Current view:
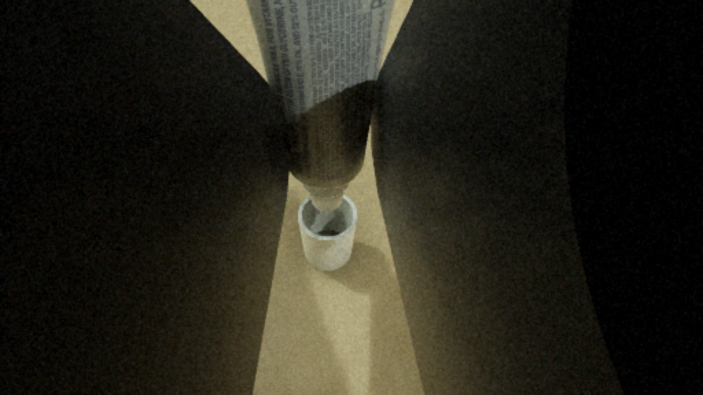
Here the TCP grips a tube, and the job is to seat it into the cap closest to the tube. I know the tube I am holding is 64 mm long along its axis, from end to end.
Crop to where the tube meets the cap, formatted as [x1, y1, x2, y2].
[200, 70, 420, 290]
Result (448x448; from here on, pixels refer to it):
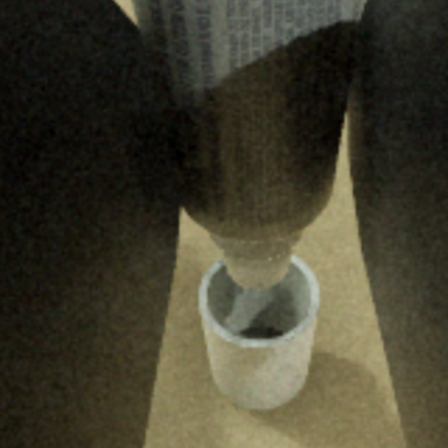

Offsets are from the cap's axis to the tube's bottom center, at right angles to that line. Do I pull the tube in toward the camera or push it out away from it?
Push it out away from the camera, 2 mm.

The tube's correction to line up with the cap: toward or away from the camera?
Away

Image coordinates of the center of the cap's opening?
[259, 294]

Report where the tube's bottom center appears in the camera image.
[257, 267]

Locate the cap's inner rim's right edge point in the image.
[311, 294]

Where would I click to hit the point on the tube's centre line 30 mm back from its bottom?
[254, 71]

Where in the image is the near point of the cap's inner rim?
[259, 339]

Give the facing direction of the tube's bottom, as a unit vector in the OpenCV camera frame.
[-0.04, 0.56, 0.83]

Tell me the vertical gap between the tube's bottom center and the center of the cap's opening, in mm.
8 mm

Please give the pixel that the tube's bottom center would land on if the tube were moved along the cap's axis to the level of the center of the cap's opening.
[257, 307]

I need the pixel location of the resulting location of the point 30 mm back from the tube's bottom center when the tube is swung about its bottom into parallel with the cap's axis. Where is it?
[259, 65]
